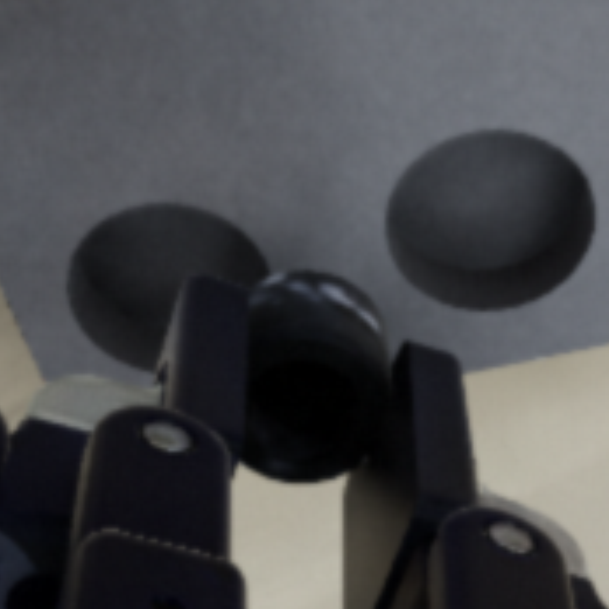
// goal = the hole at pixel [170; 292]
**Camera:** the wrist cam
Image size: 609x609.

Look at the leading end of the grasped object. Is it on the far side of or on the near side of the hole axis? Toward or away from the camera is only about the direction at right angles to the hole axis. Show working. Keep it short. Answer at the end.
Leading end at (304, 347), hole at (170, 292)
Gap along the axis ≈ 13.2 mm
Pushed straight in, it lands at (307, 288)
Its miss has a component of 19.6 px to the near side
Scale that way ≈ 6.61 px/mm
Offset = 19.6 / 6.61 = 3.0 mm
Answer: near side

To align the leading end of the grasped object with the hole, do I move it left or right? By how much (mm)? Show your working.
Leading end at (304, 347), hole at (170, 292)
Gap along the axis ≈ 13.2 mm
Pushed straight in, it lands at (307, 288)
Its miss has a component of 135.5 px right
Scale that way ≈ 7.92 px/mm
Offset = 135.5 / 7.92 = 17.1 mm
Answer: 17.1 mm left

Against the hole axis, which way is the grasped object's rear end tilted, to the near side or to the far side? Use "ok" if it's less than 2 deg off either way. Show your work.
If it were straight, the grasped object would be seen about 35° from end-on
It's seen about 25° from end-on
Its rear end leans 35 - 25 = 10° to the near side, so its leading end points to the far side
Answer: near side
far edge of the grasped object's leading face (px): (294, 422)
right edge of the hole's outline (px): (273, 304)
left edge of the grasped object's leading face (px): (219, 337)
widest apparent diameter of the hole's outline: 207 px
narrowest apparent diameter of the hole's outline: 170 px
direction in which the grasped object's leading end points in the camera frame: [-0.03, -0.45, 0.89]
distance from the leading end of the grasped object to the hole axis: 17.4 mm
